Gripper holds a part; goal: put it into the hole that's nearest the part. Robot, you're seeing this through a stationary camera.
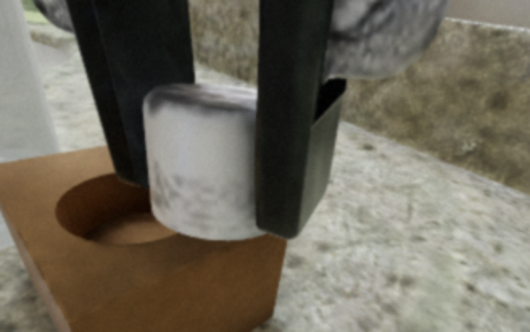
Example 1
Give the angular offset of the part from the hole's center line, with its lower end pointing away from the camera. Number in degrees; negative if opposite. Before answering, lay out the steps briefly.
If it were straight, the part would be seen about 58° from end-on
It's seen about 63° from end-on
Its top leans 63 - 58 = 5° away from the camera, so its lower end points towards the camera
Answer: -5

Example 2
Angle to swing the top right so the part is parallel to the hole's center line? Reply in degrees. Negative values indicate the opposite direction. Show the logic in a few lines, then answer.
Lower end at (221, 204)
20 mm back along its center line: (225, 107)
If it were straight, that would be at (224, 109)
The difference has a component of 1.8 px right
At about 5.48 px/mm, that's 1.8 / 5.48 = 0.3 mm
Its top leans asin(0.3 / 20) = 1° that way, so its lower end points left
Answer: -1

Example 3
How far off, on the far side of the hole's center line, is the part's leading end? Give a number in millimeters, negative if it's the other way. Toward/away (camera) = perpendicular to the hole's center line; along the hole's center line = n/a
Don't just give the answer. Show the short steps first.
Lower end at (221, 204), hole at (135, 201)
Gap along the axis ≈ 3.6 mm
Pushed straight in, it lands at (220, 218)
Its miss has a component of 19.8 px towards the camera
Scale that way ≈ 2.39 px/mm
Offset = 19.8 / 2.39 = 8.3 mm
Answer: -8.3
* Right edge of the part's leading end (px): (283, 203)
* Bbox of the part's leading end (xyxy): [151, 178, 286, 240]
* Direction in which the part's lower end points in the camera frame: [-0.11, 0.84, 0.52]
